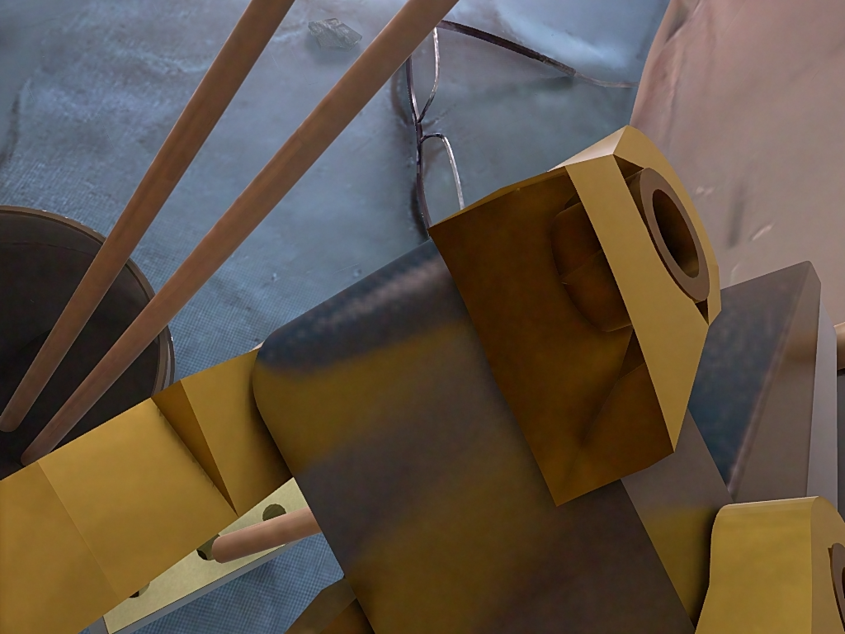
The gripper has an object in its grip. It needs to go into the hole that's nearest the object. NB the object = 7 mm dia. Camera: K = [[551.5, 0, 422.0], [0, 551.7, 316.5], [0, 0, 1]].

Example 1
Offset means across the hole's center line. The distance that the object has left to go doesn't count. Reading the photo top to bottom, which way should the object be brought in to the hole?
Toward the top
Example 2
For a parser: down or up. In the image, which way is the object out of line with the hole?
down
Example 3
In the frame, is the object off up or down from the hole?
down
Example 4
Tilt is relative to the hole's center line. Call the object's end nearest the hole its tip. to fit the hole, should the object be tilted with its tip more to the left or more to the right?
right
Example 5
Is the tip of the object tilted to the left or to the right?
The tip is tilted to the left.
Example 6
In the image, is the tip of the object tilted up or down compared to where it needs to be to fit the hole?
down
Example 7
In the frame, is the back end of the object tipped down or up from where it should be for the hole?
up
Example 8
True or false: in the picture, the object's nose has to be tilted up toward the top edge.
True
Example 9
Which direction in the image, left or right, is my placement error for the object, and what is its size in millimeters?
Right, 1 mm
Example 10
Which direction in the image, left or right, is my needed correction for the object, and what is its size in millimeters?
Left, 1 mm
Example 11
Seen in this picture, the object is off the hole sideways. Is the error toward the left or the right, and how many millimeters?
Toward the right, 1 mm
